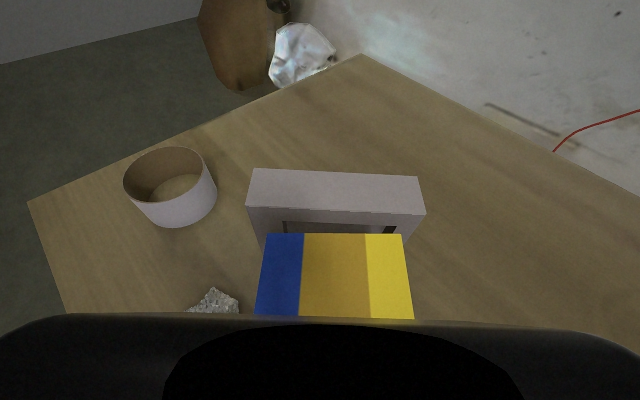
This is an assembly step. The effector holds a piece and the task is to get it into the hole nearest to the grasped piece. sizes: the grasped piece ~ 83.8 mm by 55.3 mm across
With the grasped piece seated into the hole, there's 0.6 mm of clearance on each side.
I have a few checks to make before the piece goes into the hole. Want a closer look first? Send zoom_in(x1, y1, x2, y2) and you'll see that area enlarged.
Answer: zoom_in(220, 130, 460, 370)
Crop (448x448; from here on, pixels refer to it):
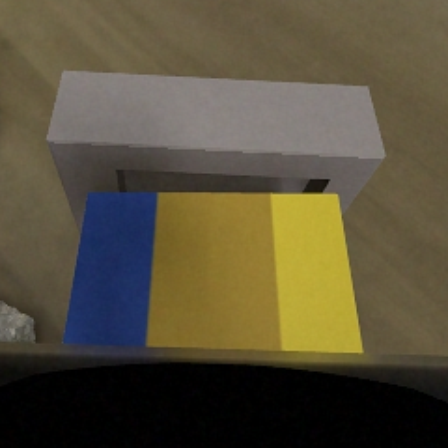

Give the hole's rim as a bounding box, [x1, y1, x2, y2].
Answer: [115, 169, 330, 235]

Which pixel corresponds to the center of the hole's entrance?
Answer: x=216, y=206

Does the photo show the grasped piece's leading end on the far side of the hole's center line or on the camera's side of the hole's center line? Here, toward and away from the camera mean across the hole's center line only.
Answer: Camera's side

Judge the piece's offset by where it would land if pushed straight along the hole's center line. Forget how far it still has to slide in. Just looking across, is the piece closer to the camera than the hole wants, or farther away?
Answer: closer

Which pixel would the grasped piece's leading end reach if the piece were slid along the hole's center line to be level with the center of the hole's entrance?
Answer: x=211, y=182

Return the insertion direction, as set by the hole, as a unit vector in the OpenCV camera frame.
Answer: [0.03, -0.82, 0.58]

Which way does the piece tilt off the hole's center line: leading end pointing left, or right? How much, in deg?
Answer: 0°

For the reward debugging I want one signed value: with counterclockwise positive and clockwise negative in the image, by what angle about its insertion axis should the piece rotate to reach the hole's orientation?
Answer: -6°

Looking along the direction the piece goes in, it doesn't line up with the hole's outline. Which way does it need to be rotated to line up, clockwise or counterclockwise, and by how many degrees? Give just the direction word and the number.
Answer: clockwise 6

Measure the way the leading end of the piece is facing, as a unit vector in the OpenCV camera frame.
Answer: [0.04, -0.83, 0.56]

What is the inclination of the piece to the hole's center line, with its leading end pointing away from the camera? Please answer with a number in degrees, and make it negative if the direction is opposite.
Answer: -1

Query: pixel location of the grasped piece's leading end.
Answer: x=211, y=225

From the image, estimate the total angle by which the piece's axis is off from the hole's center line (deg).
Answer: 2°
